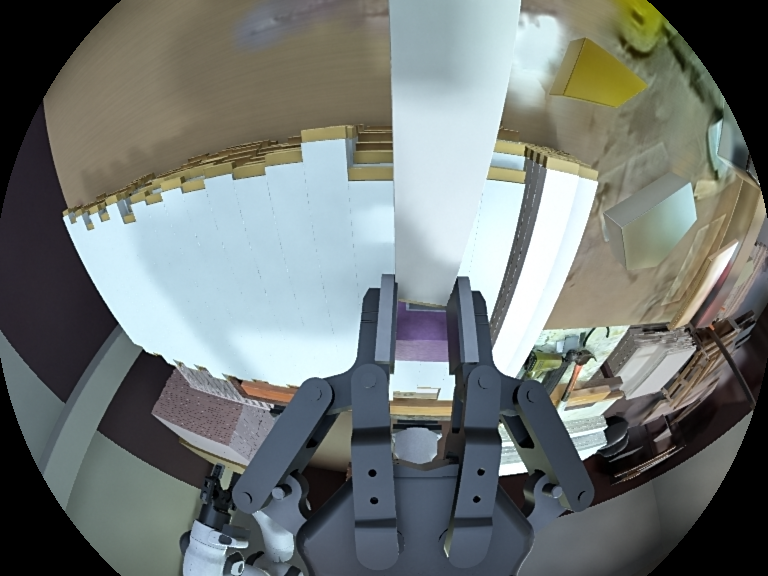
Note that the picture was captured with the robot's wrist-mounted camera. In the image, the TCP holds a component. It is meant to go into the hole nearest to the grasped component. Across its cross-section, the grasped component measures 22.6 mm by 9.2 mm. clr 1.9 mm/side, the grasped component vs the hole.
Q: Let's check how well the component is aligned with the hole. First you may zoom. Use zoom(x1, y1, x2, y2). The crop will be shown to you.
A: zoom(280, 160, 530, 410)
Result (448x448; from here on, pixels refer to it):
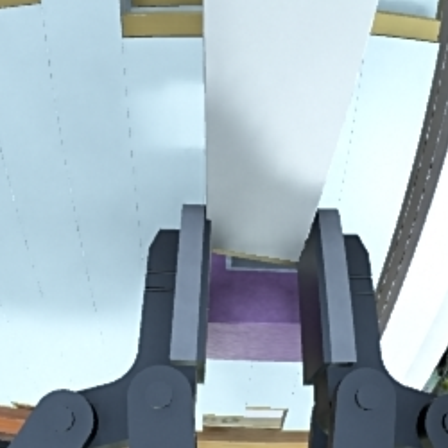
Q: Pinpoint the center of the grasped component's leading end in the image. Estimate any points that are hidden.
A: (252,251)
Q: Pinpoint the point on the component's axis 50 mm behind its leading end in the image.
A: (274,110)
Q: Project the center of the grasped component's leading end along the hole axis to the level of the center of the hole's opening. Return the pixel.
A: (247,286)
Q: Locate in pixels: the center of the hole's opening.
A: (274,250)
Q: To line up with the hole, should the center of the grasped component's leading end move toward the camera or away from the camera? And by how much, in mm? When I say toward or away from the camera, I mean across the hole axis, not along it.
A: away, 14 mm
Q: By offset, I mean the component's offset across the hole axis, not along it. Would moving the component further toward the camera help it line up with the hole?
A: No
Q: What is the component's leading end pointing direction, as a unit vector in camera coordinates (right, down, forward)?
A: [0.04, 0.52, 0.85]
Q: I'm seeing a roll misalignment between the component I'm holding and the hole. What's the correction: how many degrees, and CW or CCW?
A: 8° CCW
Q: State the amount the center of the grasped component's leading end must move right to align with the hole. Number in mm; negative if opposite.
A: +6
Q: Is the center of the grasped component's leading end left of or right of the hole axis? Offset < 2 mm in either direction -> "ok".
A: left
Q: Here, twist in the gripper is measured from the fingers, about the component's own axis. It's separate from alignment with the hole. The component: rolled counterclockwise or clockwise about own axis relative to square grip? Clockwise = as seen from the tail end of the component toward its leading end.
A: clockwise
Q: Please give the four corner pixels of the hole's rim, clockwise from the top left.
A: (232,230), (314,233), (317,270), (231,267)
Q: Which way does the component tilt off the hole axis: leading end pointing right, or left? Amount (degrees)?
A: 0°
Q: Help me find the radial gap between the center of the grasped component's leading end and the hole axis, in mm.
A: 15 mm
